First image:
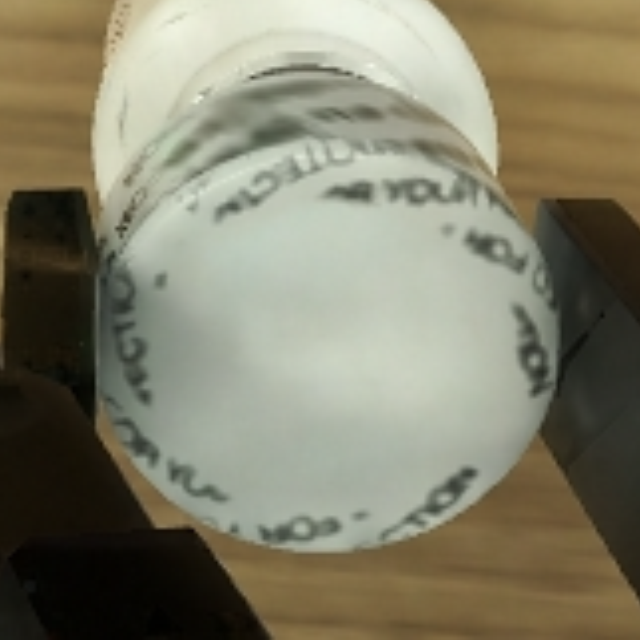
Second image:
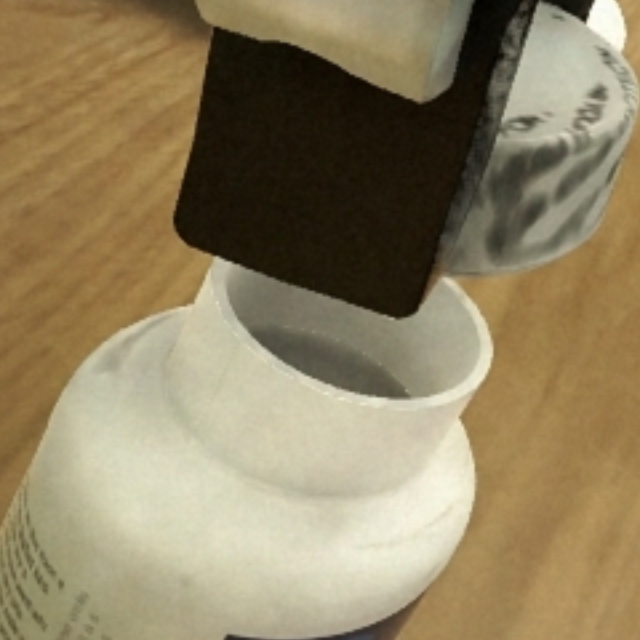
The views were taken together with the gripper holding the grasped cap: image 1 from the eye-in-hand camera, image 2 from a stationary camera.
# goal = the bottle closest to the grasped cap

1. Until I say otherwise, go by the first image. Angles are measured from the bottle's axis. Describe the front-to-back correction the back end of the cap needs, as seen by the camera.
Leaning toward the camera

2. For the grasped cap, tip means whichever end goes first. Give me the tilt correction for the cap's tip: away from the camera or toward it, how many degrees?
Away from the camera, 13°

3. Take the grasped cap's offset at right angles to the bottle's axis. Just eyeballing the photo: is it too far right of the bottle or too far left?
It's too far left.

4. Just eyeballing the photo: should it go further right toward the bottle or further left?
It should go further right.
